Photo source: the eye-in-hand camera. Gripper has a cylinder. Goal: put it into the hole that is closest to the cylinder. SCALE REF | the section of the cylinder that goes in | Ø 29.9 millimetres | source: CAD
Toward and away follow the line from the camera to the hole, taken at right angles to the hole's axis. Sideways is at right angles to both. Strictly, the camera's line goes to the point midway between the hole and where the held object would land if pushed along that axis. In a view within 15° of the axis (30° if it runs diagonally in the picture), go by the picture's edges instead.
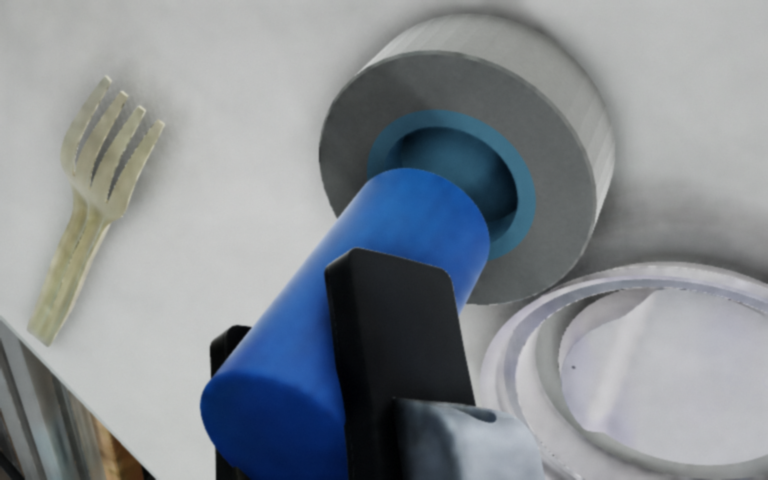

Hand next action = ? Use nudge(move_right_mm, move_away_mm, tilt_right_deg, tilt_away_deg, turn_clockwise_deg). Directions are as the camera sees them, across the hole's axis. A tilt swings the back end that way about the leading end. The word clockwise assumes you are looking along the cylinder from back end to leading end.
nudge(0.2, -3.0, 0, 0, 0)
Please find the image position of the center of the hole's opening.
(448,190)
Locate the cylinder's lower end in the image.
(420,230)
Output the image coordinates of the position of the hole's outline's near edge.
(481,139)
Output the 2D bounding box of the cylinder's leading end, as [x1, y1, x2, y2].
[355, 167, 490, 288]
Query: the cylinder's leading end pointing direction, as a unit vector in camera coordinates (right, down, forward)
[0.39, -0.55, 0.73]
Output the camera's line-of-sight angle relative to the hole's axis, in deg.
37°
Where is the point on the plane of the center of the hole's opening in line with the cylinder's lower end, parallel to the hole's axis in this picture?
(441,199)
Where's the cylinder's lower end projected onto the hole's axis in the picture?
(427,221)
